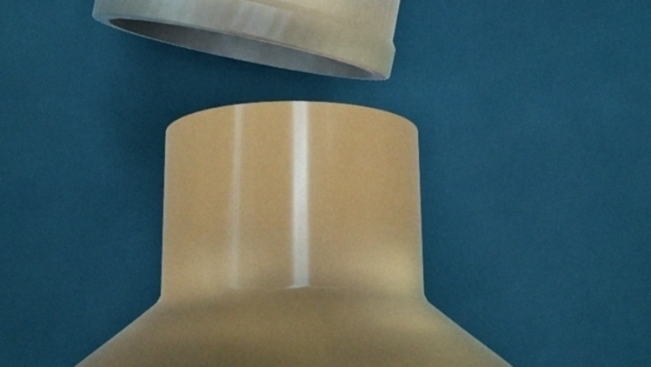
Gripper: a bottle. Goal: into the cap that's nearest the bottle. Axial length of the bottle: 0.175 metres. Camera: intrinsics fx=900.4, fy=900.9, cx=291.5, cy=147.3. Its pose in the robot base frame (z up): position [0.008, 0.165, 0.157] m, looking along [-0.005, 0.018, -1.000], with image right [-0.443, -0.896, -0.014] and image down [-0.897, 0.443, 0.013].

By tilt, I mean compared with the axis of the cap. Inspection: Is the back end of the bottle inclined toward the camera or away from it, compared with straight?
The back end is inclined 15° toward the camera.
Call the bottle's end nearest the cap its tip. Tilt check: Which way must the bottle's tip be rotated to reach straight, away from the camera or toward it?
The tip must be rotated 15° toward the camera.
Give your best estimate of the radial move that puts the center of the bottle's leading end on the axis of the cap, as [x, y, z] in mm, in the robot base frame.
[5.6, 7.2, -2.1]
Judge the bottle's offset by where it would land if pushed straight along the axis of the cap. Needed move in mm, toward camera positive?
-3 mm
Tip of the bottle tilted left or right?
Left
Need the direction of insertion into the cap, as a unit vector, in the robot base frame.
[0.79, -0.61, 0.00]
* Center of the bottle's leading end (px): (291, 136)
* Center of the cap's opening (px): (241, 49)
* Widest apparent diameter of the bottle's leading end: 250 px
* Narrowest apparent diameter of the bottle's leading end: 62 px
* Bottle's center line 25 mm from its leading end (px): (292, 323)
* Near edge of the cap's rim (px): (238, 36)
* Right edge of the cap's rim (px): (373, 77)
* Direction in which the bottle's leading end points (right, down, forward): [0.00, -0.97, 0.23]
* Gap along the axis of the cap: 10 mm
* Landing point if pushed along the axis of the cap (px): (306, 61)
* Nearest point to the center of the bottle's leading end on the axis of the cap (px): (227, 123)
